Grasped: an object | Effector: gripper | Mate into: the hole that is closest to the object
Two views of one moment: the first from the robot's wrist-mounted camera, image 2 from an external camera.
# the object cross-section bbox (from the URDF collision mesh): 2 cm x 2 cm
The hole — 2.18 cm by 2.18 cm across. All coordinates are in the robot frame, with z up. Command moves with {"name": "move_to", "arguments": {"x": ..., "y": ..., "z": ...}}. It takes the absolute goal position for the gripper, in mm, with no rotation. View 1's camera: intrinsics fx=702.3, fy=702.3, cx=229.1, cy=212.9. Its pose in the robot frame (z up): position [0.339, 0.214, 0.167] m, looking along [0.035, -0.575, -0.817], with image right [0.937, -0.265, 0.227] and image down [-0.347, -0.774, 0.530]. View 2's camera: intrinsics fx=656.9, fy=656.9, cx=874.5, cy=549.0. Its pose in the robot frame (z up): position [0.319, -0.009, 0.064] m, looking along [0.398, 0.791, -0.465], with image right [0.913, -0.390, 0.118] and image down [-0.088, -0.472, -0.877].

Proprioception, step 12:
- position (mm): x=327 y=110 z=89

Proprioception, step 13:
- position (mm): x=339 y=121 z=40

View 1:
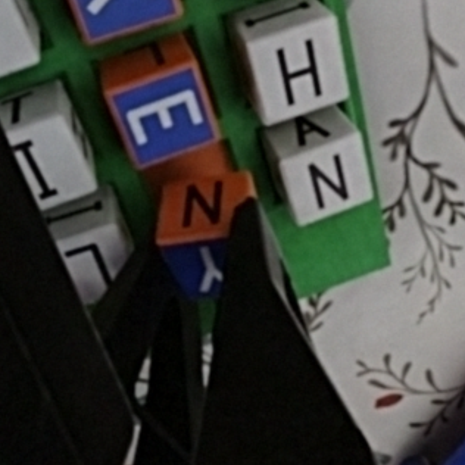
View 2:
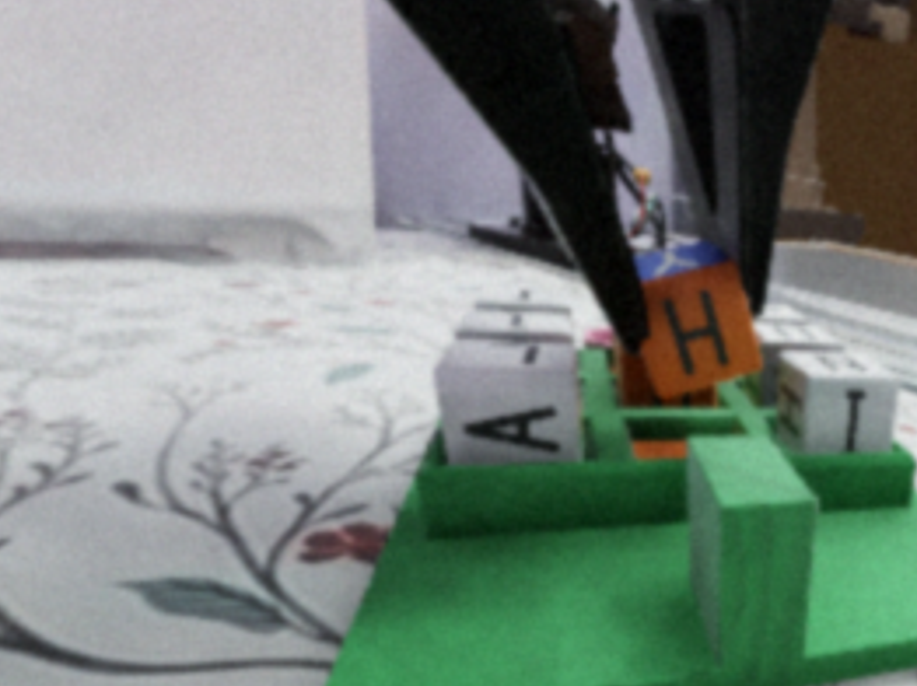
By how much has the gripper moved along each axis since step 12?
x=12 y=11 z=-49

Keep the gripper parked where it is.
{"name": "move_to", "arguments": {"x": 339, "y": 121, "z": 40}}
